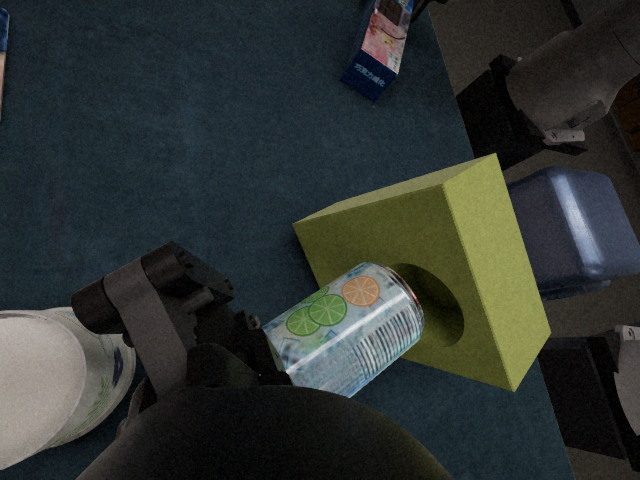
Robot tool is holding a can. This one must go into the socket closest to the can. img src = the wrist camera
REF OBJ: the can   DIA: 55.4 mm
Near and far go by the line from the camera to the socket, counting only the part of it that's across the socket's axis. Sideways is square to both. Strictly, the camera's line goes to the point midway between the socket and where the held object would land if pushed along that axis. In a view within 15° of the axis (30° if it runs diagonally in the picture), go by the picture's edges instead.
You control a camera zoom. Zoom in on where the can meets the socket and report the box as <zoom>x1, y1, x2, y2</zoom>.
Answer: <zoom>250, 150, 580, 480</zoom>
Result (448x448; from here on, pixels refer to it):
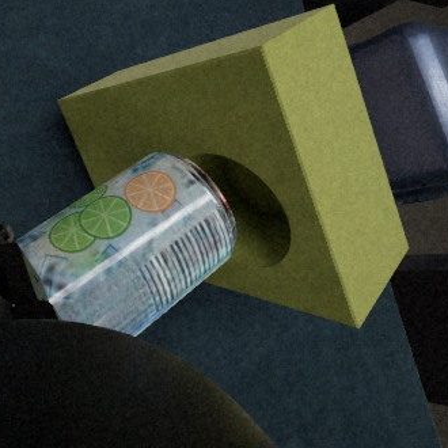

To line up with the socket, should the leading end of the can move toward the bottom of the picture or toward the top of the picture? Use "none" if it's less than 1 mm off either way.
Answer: down

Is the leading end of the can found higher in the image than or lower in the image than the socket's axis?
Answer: higher

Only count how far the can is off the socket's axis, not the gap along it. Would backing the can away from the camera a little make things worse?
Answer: Yes

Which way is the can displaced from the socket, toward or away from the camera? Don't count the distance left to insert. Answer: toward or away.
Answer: away

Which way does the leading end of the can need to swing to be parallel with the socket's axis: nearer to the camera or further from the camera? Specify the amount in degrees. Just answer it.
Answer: 11° further

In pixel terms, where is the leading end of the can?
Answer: (193, 199)

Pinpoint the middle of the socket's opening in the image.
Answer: (227, 211)

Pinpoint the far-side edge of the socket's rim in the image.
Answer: (199, 233)

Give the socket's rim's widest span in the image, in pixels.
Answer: 138

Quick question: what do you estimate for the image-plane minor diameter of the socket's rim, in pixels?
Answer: 82

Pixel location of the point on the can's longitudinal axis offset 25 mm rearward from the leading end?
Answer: (151, 231)

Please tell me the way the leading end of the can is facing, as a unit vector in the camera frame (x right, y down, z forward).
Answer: [0.81, -0.47, 0.35]

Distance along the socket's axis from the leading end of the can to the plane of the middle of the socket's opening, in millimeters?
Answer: 8.1 mm
